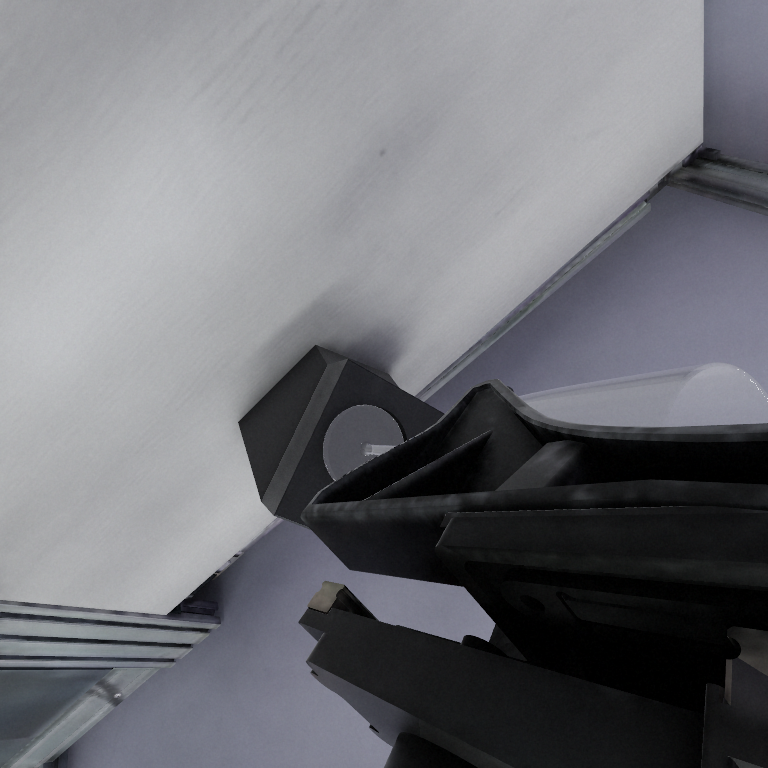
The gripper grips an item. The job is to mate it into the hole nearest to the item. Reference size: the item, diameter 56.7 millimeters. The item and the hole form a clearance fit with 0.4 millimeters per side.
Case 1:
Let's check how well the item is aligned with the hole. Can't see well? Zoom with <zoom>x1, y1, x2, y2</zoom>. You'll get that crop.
<zoom>270, 330, 450, 510</zoom>
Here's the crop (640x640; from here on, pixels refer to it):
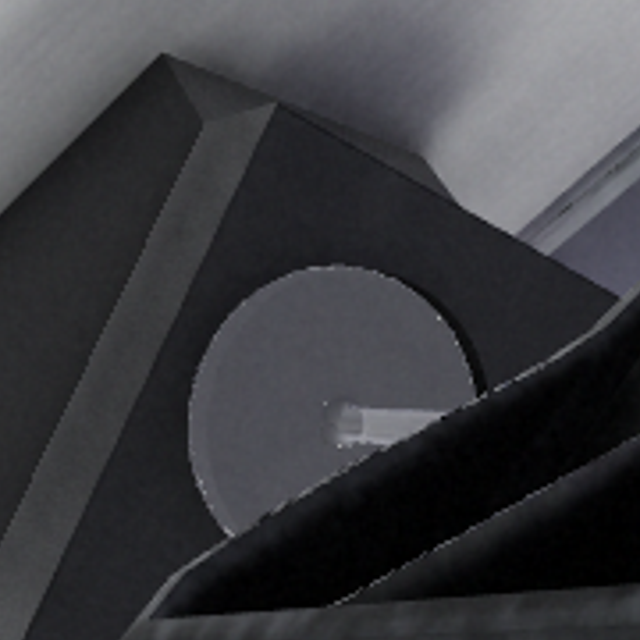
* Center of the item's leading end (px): [336, 421]
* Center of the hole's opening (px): [354, 422]
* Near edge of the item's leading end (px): [190, 390]
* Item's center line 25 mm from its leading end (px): [395, 427]
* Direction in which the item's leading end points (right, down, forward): [-0.43, 0.10, 0.90]
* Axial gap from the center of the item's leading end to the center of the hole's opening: 4 mm
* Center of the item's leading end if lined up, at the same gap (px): [362, 424]
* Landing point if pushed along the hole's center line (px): [328, 420]
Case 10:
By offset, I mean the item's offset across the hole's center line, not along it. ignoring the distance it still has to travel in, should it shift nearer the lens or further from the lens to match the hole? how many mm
further from the lens, 5 mm
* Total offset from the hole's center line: 5 mm
